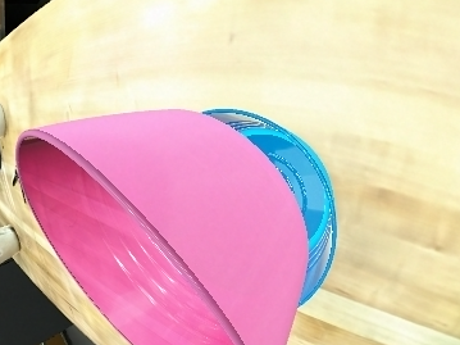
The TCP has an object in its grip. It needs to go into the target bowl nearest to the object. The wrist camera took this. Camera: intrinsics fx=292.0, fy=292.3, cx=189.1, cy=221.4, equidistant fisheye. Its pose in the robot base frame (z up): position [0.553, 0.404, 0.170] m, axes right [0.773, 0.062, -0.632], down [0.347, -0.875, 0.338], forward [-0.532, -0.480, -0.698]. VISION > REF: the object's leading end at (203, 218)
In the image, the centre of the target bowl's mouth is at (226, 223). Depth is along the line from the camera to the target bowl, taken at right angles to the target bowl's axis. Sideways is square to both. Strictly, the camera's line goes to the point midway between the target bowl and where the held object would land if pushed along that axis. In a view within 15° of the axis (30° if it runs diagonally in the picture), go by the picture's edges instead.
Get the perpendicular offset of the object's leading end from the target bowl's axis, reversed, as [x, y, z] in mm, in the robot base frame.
[-6.7, -17.5, 0.0]

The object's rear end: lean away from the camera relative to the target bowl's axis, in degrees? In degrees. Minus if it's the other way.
13

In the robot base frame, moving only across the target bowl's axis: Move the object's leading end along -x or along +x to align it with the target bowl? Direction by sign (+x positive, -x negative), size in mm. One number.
-7

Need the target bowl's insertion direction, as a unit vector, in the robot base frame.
[0.00, 0.00, -1.00]

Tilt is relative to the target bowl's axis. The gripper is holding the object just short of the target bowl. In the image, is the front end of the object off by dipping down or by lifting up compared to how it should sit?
up

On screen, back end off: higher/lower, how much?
Lower, 10°

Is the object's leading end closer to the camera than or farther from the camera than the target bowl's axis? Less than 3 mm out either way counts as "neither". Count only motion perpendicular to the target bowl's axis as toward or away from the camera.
closer

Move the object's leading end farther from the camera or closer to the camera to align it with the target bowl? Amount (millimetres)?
17 mm farther

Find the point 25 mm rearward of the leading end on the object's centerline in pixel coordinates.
(161, 254)

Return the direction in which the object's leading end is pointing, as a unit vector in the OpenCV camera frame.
[0.65, -0.55, 0.52]

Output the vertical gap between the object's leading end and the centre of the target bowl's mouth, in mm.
31

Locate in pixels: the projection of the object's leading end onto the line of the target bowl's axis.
(188, 246)

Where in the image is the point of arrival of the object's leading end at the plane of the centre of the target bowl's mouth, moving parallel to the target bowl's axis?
(241, 197)

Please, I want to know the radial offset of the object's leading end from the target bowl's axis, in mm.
19
